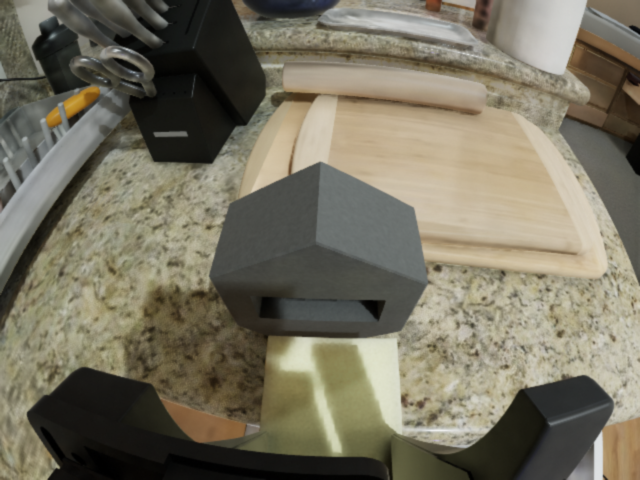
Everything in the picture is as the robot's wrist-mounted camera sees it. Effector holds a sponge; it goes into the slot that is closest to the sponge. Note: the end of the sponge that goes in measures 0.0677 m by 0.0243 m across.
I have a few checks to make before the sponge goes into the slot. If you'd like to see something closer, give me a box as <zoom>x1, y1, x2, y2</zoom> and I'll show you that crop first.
<zoom>150, 160, 470, 480</zoom>
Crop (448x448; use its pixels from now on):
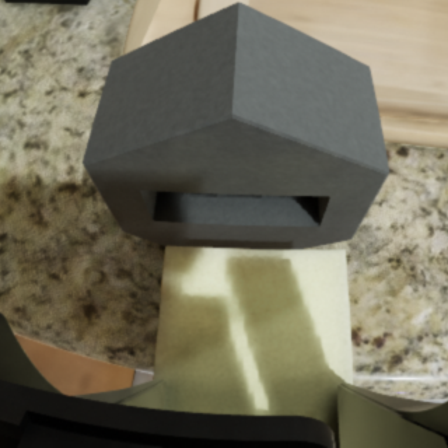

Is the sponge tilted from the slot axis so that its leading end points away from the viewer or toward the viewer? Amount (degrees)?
0°

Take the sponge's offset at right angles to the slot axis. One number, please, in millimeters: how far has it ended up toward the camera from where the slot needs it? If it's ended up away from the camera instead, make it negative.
-4.7 mm

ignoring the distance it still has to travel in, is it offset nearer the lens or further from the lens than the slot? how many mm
further from the lens, 4.7 mm
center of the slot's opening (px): [235, 210]
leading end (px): [255, 258]
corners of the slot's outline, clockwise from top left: [139, 190], [331, 196], [319, 226], [152, 220]
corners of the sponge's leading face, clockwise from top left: [165, 244], [346, 248], [334, 267], [173, 263]
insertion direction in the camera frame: [0.04, -0.79, 0.61]
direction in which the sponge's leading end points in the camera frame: [0.04, -0.79, 0.61]
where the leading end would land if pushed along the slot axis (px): [256, 216]
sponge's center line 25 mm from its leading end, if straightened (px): [253, 320]
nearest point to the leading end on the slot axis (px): [233, 253]
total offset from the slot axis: 9.8 mm
